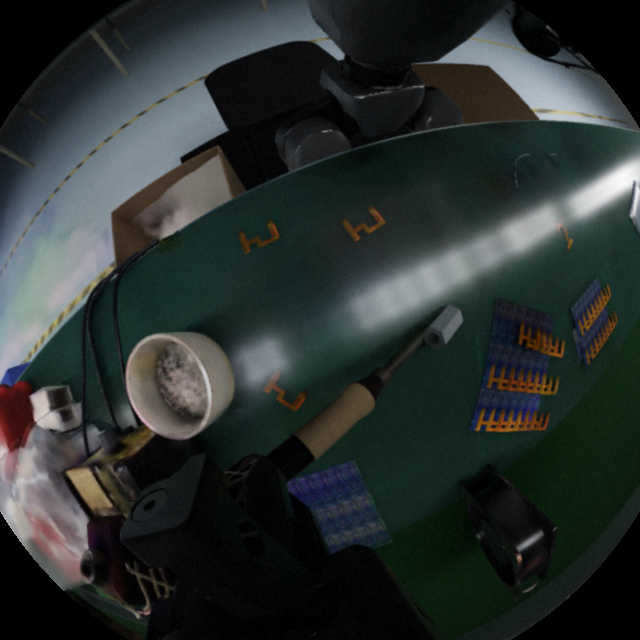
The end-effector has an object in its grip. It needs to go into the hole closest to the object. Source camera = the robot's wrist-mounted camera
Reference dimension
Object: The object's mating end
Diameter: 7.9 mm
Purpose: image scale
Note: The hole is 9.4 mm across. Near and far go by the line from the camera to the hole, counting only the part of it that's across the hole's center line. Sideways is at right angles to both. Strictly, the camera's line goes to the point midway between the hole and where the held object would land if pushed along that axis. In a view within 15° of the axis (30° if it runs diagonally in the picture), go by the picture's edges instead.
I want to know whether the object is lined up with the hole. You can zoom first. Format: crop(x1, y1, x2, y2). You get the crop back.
crop(380, 260, 480, 360)
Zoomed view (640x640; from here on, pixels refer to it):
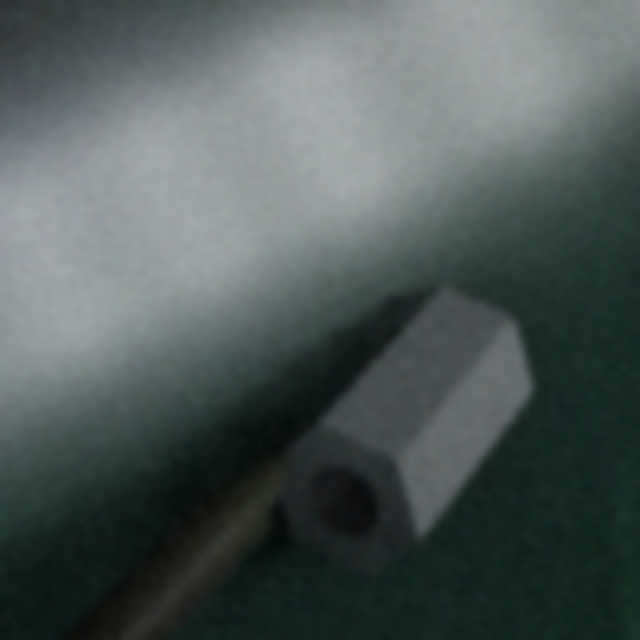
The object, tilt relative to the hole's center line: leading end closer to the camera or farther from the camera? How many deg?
farther, 3 degrees
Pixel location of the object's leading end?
x=286, y=457
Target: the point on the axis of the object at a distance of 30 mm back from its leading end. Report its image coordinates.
x=161, y=591
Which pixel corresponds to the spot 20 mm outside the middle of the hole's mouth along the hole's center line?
x=261, y=593
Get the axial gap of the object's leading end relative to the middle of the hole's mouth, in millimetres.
1 mm
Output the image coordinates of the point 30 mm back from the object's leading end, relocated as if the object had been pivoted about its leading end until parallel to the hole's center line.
x=151, y=595
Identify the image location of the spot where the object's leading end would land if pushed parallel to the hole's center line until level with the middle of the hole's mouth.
x=292, y=451
